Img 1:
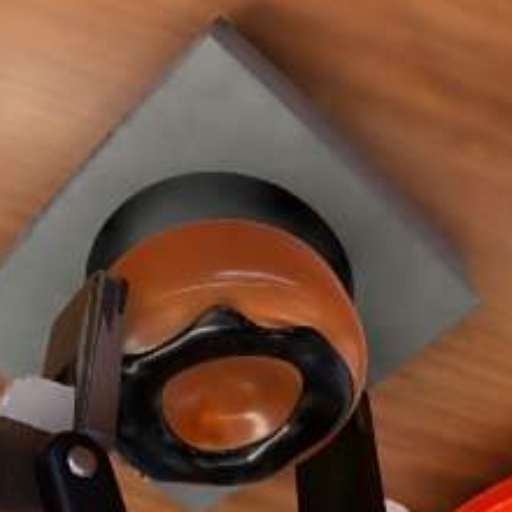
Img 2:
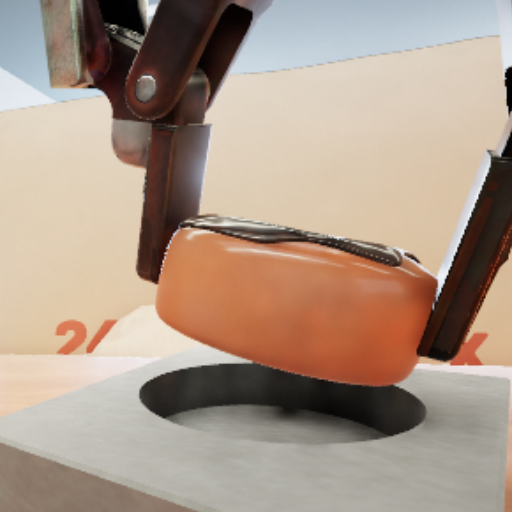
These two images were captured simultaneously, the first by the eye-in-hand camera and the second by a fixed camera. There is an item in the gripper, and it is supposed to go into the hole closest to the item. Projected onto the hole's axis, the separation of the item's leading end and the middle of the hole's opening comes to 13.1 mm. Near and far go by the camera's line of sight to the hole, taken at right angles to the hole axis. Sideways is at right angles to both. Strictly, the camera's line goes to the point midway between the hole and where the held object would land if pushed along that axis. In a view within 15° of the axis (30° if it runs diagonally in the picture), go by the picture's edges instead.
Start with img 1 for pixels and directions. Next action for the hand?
Tilt the item's back end 14° to the left and 3° nearer to the camera, pivoting on its leading end. Then guide it straight in.
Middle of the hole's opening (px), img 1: [217, 300]
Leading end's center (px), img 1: [213, 329]
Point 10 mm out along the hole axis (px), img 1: [213, 322]
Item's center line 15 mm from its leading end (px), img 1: [223, 372]
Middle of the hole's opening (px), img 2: [268, 392]
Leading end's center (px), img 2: [270, 341]
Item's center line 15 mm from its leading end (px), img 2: [288, 282]
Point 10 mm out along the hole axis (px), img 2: [269, 353]
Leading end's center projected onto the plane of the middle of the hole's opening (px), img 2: [269, 392]
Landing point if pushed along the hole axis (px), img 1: [218, 300]
